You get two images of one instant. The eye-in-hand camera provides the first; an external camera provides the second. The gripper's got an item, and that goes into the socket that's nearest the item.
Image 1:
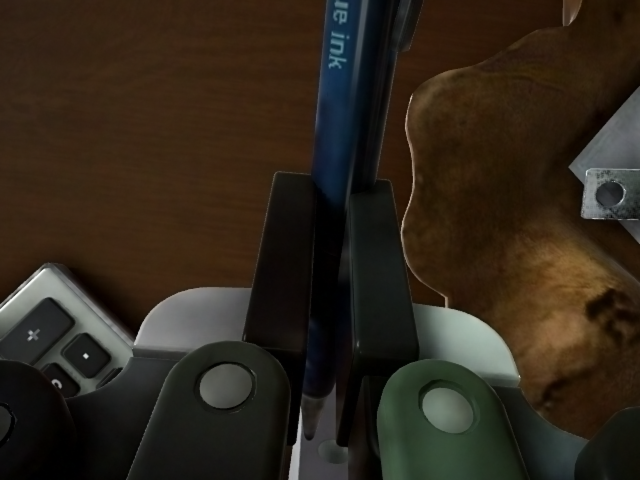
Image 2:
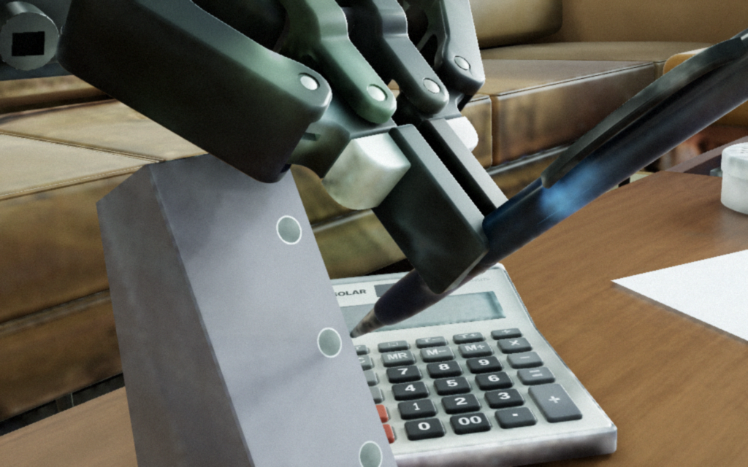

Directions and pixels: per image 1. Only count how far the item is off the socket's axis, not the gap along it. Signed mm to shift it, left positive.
-6.4 mm

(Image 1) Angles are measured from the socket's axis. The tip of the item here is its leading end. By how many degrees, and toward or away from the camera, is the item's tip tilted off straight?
12 degrees, away from the camera.

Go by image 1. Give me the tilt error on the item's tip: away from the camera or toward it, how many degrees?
Away from the camera, 12°
